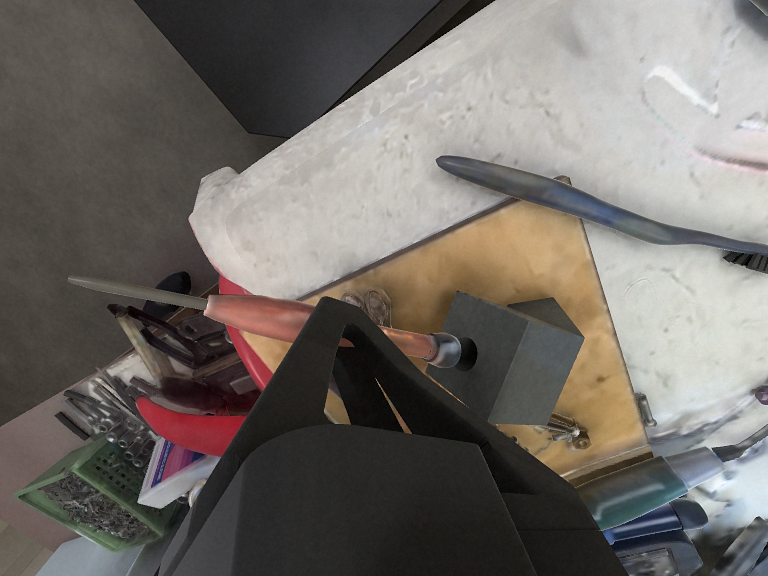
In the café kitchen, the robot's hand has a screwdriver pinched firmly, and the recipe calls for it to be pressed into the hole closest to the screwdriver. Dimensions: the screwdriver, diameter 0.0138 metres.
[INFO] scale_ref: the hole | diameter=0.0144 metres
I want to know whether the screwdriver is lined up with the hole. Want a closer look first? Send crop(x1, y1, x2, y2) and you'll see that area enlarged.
crop(380, 290, 520, 430)
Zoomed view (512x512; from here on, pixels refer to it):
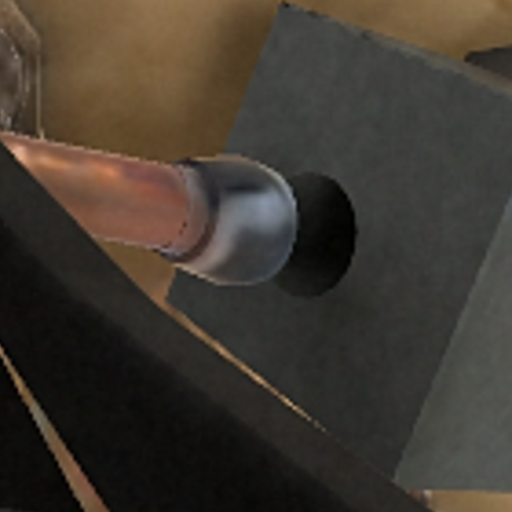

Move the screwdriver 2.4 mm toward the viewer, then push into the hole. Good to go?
Not yet. That move goes the wrong way. Move the screwdriver 2.4 mm away from the viewer. Then slide it straight in.

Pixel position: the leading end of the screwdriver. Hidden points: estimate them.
(265, 226)

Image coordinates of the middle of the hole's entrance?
(306, 234)

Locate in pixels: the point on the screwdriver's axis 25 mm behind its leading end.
(88, 192)

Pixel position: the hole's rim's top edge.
(316, 172)

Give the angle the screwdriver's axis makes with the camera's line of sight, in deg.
45 degrees

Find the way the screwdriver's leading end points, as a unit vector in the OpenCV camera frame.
[0.82, 0.23, 0.53]

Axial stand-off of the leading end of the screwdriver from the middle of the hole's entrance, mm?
9.3 mm

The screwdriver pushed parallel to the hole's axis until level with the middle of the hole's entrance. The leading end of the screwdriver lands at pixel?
(322, 237)

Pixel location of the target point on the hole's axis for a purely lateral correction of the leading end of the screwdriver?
(250, 223)

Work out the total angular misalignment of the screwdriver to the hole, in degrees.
1 degree
